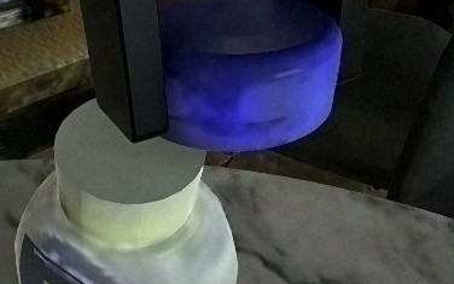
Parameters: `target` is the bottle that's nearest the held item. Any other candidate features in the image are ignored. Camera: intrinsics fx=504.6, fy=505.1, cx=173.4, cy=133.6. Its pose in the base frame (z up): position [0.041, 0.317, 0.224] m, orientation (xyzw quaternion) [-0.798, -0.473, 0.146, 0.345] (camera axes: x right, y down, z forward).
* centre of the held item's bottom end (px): (232, 100)
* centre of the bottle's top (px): (131, 142)
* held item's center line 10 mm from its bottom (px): (233, 55)
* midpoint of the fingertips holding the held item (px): (227, 98)
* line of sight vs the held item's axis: 62°
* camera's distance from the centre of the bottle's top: 12.1 cm
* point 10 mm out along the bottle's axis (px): (133, 112)
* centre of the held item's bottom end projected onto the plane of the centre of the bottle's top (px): (217, 162)

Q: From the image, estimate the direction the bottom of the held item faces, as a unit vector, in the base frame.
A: [0.29, -0.01, -0.96]

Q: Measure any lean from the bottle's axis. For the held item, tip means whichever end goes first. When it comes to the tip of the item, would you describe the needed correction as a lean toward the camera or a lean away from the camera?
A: Away

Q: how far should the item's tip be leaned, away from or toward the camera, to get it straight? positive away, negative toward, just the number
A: +14°

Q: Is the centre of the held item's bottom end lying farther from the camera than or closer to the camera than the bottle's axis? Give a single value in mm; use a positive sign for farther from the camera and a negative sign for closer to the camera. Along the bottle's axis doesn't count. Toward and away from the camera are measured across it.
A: -2.6

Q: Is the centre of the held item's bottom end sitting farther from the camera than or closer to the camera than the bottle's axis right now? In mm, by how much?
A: 2.6 mm closer

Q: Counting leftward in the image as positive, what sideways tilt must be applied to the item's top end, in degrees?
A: -10°

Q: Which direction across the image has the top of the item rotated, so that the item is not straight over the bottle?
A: Left

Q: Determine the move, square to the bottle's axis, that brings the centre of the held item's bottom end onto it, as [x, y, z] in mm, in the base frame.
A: [-14.6, -15.1, 0.0]
